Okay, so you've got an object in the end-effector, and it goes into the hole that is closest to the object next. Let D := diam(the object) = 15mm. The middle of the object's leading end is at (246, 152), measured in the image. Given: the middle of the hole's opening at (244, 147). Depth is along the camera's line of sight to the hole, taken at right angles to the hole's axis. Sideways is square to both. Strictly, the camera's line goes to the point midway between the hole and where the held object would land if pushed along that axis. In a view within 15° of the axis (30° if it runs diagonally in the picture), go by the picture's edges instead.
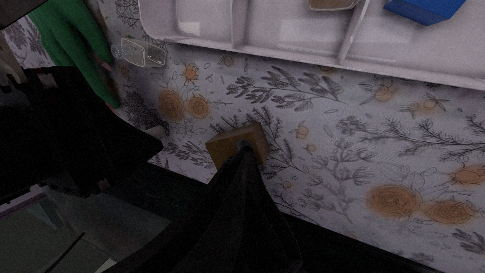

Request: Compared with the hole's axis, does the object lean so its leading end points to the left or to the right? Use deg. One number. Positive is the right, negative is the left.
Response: 0
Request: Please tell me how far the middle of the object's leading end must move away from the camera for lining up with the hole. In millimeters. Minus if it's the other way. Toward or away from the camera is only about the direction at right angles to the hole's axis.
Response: -2.9
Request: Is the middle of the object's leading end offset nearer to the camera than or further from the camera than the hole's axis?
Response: further
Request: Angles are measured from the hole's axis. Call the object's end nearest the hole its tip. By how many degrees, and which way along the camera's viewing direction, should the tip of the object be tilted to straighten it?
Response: 6° toward the camera
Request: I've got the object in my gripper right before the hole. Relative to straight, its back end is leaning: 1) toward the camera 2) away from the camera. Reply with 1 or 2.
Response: 1
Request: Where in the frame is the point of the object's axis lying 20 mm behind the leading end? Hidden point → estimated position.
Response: (240, 162)
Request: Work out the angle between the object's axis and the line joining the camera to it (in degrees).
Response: 29°
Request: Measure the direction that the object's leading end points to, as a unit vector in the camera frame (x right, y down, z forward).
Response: [0.30, -0.31, 0.90]
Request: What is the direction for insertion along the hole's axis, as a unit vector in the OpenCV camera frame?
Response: [0.35, -0.38, 0.86]
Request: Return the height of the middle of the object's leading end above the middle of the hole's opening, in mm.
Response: 0.9 mm
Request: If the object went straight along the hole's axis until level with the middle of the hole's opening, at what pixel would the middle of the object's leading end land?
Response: (247, 152)
